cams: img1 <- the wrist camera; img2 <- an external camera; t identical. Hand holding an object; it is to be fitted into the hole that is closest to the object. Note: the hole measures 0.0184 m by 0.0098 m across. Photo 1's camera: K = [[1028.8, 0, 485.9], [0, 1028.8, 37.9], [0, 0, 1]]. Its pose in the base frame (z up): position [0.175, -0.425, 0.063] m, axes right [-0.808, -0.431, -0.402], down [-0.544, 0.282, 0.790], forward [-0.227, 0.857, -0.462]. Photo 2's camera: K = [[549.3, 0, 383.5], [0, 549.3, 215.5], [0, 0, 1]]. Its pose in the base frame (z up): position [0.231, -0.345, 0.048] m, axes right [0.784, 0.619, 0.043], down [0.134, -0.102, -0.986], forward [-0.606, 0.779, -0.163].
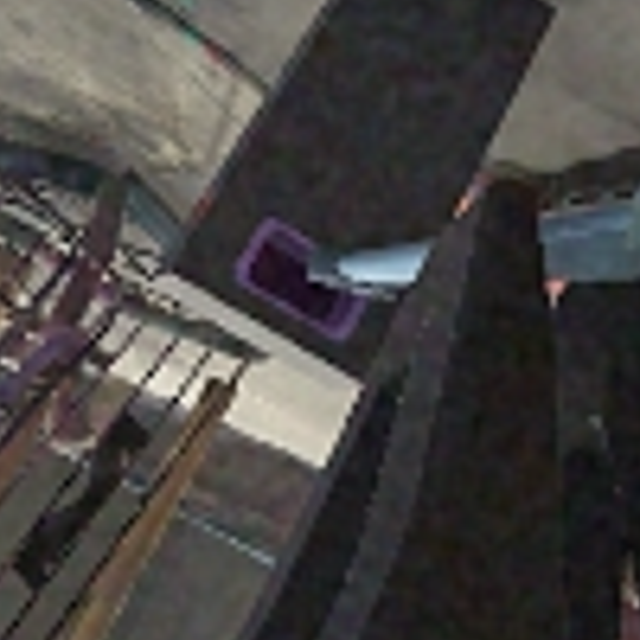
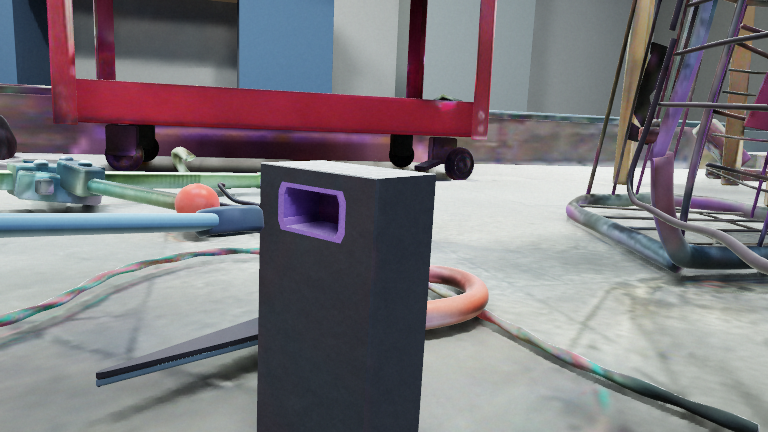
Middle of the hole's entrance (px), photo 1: (305, 279)
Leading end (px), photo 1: (345, 271)
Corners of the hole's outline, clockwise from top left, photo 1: (273, 225), (365, 281), (337, 334), (242, 278)
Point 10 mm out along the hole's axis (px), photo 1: (323, 274)
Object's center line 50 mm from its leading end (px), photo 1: (444, 262)
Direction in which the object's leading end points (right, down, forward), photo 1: [-0.34, 0.23, 0.91]
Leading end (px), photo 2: (254, 221)
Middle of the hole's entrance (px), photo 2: (310, 211)
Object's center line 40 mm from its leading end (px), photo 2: (59, 224)
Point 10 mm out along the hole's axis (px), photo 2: (277, 215)
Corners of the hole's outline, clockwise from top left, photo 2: (284, 186), (339, 195), (337, 238), (283, 225)
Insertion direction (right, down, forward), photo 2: [0.62, -0.10, 0.78]
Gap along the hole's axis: 14.8 mm
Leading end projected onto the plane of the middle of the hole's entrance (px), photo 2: (305, 214)
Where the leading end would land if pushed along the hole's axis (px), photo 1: (317, 279)

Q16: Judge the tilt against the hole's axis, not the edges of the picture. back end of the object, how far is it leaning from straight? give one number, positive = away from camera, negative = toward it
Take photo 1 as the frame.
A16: -6°

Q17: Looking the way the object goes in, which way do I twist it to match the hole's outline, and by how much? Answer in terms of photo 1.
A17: Clockwise, 16°

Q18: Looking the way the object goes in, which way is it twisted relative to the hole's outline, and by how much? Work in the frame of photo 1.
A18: Counterclockwise, 16°

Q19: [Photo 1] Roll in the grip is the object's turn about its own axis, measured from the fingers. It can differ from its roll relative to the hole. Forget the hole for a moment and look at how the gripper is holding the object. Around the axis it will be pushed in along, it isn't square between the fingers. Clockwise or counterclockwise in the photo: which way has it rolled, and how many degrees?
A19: counterclockwise, 5 degrees

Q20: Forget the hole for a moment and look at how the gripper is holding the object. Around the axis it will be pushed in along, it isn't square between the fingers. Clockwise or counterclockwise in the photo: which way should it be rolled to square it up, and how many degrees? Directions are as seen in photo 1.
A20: clockwise, 5 degrees

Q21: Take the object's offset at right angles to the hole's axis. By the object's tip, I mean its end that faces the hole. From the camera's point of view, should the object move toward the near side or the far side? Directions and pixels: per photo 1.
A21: Toward the near side.

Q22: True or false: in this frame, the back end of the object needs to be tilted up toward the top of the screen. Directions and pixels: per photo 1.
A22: True

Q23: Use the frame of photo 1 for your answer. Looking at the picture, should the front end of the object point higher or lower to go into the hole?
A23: lower

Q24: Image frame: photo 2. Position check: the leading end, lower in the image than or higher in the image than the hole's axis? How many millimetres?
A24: Lower, 0.6 mm

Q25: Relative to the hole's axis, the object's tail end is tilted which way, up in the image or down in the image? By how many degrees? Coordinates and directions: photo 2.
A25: Up, 5°

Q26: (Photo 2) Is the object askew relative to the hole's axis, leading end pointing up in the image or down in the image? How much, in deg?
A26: Down, 5°

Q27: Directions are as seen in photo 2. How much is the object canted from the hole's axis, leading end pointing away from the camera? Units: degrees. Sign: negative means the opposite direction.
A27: 4

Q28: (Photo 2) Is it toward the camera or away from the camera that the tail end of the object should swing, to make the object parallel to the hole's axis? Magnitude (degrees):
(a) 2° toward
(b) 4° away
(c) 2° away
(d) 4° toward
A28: b
